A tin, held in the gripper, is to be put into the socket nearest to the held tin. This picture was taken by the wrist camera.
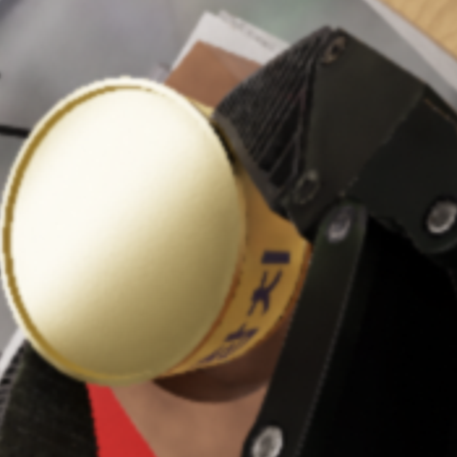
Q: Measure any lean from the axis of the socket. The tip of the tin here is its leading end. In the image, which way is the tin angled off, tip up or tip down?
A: Tip down

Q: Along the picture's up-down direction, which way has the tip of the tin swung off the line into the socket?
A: Downward

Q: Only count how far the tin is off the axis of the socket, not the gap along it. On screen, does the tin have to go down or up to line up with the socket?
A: Down

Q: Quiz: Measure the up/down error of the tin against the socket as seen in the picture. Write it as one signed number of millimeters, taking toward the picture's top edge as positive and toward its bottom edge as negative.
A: +15.1 mm

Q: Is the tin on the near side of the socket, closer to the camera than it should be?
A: Yes

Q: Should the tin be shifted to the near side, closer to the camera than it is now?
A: No

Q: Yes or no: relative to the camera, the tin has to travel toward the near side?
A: No
